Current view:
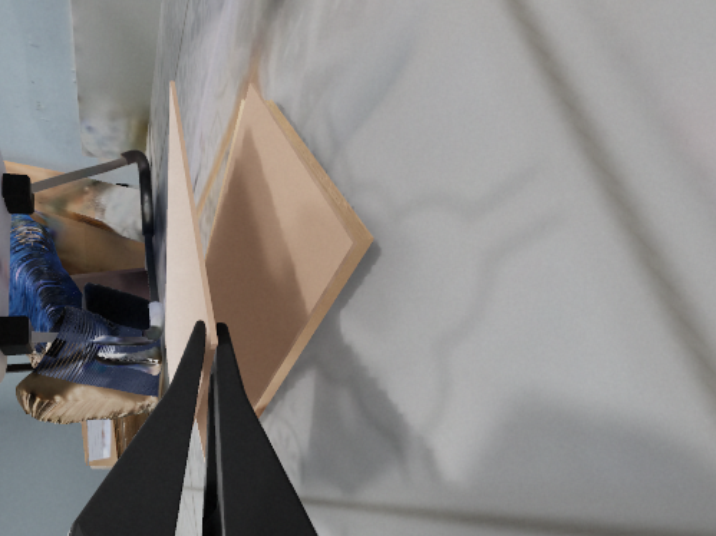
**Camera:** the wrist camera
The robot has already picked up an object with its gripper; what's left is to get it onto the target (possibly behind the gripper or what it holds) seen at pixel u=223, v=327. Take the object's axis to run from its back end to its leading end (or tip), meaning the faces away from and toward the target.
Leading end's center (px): [178, 339]
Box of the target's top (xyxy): [183, 85, 323, 472]
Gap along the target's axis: 32.9 mm
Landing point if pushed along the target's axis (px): [224, 336]
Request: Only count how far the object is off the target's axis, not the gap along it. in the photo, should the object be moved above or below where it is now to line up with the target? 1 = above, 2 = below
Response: 1
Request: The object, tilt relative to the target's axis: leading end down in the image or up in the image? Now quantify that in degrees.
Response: 1.3° up
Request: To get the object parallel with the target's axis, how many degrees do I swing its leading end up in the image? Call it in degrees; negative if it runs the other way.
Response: -1.3
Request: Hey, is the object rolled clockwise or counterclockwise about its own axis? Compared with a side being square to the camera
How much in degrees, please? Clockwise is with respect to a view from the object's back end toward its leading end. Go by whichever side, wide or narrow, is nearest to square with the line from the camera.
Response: 25.8° counterclockwise
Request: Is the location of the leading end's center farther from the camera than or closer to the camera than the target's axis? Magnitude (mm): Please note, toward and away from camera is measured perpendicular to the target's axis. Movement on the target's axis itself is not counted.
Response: Can't tell exactly from this view: somewhere between 12.0 mm closer and 2.0 mm farther. I'd look again from closer, or from another side.
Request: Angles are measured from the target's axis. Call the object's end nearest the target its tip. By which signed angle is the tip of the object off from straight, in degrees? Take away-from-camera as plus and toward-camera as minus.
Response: -6.5°
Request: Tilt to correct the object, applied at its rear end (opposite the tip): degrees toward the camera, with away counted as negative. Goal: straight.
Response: 6.5°
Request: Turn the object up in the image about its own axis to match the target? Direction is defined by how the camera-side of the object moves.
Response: Yes
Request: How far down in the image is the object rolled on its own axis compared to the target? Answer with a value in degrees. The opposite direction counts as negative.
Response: 9.5
